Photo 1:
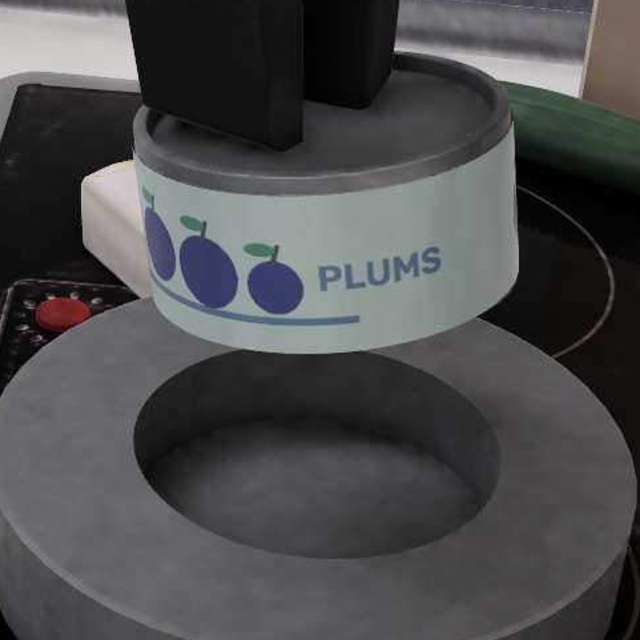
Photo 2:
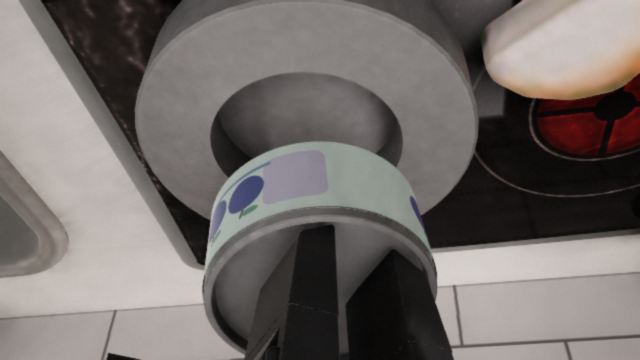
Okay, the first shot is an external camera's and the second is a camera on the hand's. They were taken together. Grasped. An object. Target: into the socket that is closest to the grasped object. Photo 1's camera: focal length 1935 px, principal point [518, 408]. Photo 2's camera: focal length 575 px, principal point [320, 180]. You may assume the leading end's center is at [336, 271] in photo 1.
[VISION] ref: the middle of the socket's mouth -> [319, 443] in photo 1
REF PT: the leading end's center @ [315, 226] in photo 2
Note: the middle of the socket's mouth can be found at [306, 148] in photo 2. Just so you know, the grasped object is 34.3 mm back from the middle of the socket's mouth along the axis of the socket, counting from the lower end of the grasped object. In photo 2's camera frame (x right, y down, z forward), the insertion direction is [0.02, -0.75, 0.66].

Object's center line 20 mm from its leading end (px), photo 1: [327, 163]
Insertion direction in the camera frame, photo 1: [-0.14, 0.82, 0.55]
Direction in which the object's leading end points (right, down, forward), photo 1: [0.04, 0.88, 0.48]
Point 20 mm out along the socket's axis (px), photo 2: [304, 192]
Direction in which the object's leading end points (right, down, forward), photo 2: [-0.06, -0.62, 0.78]
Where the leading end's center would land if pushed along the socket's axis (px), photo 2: [317, 147]
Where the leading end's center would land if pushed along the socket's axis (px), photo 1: [320, 431]
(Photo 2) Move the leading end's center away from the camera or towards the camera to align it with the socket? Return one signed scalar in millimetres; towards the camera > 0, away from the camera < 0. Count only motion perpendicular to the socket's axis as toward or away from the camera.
-1
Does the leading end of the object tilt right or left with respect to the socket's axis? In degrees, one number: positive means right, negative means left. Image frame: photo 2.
-4
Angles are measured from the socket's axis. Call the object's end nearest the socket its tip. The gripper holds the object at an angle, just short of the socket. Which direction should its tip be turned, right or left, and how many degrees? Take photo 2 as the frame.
Right, 4 degrees
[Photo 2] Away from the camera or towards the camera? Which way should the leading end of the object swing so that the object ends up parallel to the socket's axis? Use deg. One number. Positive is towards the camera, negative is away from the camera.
11
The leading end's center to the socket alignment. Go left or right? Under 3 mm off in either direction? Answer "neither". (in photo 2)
Left
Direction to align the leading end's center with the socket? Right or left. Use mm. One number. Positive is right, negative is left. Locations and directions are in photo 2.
-4
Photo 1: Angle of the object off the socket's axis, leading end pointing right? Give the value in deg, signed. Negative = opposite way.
10
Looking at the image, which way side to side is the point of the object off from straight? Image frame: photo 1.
Right
